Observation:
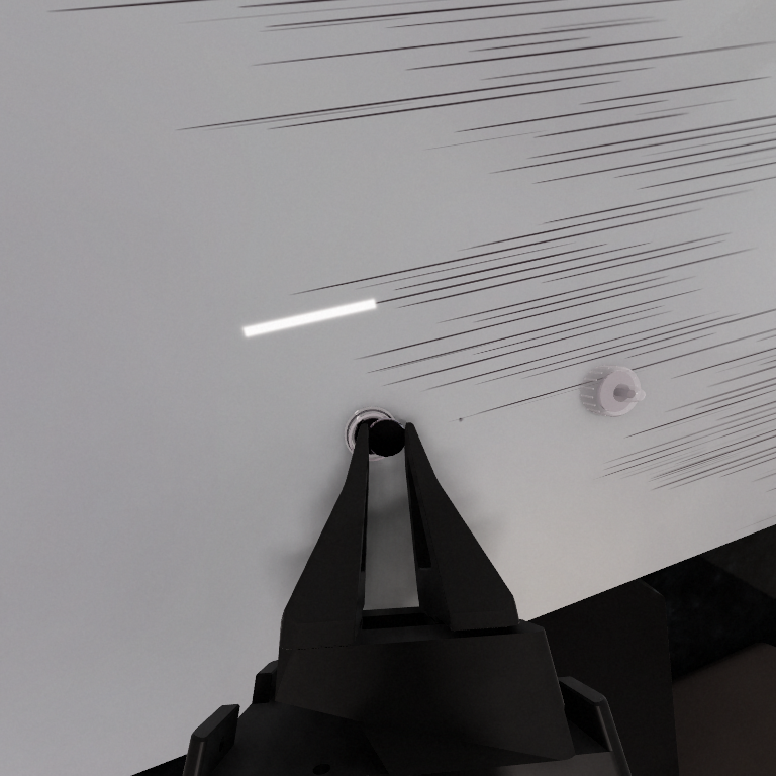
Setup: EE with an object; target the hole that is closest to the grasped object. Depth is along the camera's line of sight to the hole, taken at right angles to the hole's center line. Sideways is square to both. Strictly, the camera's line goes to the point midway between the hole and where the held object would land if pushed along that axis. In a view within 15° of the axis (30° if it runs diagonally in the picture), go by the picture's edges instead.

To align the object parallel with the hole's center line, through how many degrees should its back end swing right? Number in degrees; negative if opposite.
7

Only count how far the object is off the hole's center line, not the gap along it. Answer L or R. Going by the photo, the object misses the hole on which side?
R

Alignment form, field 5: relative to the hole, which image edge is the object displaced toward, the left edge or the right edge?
Right edge
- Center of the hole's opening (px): [373, 437]
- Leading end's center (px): [386, 436]
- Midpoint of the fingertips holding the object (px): [386, 428]
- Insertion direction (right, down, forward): [-0.16, -0.13, 0.98]
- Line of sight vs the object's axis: 21 degrees
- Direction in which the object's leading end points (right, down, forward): [-0.06, -0.19, 0.98]
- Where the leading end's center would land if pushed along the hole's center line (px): [385, 434]
